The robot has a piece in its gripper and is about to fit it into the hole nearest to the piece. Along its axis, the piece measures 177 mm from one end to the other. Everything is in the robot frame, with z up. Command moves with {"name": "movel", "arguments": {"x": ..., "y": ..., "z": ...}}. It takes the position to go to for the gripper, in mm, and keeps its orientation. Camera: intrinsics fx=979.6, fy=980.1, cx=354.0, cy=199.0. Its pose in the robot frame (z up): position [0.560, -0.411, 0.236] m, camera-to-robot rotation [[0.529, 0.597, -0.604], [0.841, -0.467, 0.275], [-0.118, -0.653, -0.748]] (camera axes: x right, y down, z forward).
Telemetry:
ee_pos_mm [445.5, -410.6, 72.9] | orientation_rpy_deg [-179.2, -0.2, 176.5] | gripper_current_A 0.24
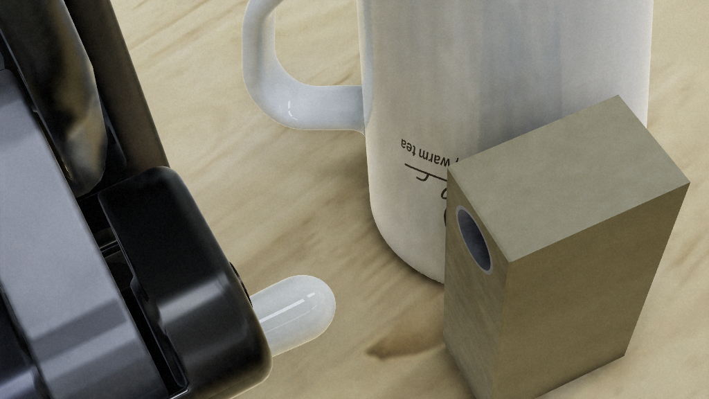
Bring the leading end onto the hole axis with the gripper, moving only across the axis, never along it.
{"name": "movel", "arguments": {"x": 445.8, "y": -410.6, "z": 70.5}}
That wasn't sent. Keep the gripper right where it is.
{"name": "movel", "arguments": {"x": 445.5, "y": -410.6, "z": 72.9}}
